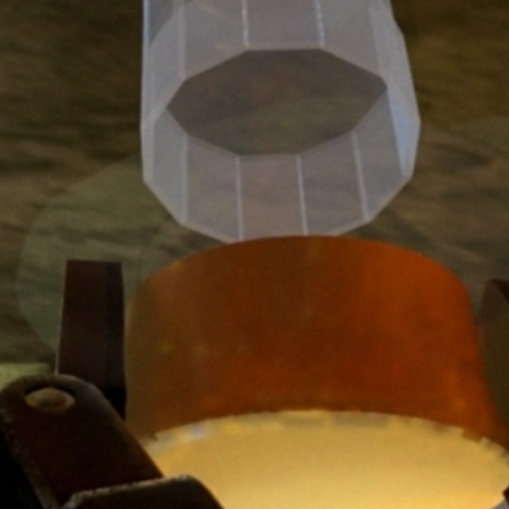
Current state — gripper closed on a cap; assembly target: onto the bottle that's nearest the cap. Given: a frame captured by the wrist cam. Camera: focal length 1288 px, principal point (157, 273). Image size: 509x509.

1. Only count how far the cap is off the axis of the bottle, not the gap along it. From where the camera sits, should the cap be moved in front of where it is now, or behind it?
in front
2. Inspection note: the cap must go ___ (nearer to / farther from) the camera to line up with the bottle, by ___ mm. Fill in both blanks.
Nearer to, 3.5 mm
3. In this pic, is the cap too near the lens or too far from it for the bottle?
Too far
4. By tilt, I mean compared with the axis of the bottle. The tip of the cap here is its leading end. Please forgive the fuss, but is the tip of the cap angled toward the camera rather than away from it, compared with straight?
Yes
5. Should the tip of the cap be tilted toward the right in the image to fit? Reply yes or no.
no
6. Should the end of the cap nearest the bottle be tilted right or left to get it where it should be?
left
